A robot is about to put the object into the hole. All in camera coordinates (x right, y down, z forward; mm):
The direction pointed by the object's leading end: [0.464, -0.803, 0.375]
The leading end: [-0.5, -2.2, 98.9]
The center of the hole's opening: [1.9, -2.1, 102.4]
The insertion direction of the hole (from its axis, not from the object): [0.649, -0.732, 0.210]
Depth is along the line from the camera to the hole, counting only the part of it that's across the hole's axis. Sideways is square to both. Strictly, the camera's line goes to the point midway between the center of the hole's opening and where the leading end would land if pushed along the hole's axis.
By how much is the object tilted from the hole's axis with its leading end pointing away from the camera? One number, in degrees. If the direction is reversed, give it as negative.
10.4
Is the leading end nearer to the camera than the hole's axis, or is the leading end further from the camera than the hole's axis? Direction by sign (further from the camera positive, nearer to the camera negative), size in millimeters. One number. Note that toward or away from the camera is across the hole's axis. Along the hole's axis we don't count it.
-3.1
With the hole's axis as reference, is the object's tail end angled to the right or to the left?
Right
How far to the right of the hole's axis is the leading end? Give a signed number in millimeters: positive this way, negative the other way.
-1.9
